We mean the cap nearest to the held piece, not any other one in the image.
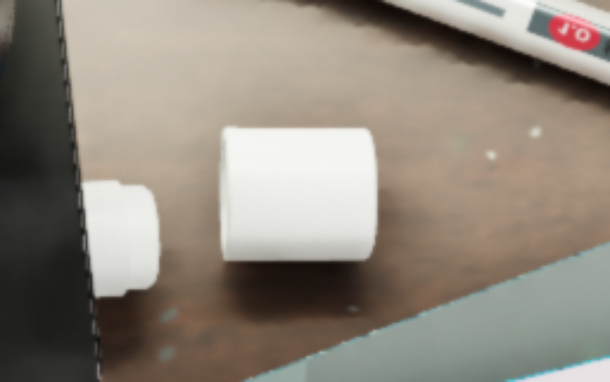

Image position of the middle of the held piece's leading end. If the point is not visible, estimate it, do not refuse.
(150,236)
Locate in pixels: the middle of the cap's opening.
(223,194)
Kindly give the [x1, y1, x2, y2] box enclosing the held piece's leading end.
[140, 184, 160, 288]
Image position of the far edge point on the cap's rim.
(220,195)
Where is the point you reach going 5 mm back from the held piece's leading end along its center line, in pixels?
(115,238)
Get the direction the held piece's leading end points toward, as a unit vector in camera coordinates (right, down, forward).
[0.97, -0.05, 0.25]
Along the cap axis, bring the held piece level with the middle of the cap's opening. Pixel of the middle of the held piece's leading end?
(225,236)
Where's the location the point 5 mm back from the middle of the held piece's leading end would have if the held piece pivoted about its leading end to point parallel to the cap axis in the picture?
(115,236)
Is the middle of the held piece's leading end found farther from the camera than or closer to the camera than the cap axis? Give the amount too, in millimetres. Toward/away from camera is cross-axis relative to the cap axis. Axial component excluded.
Unclear from this view: somewhere between 15 mm closer and 9 mm farther. A closer look or another angle would help.
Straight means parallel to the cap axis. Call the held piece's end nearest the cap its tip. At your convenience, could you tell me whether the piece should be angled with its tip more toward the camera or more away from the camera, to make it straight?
Toward
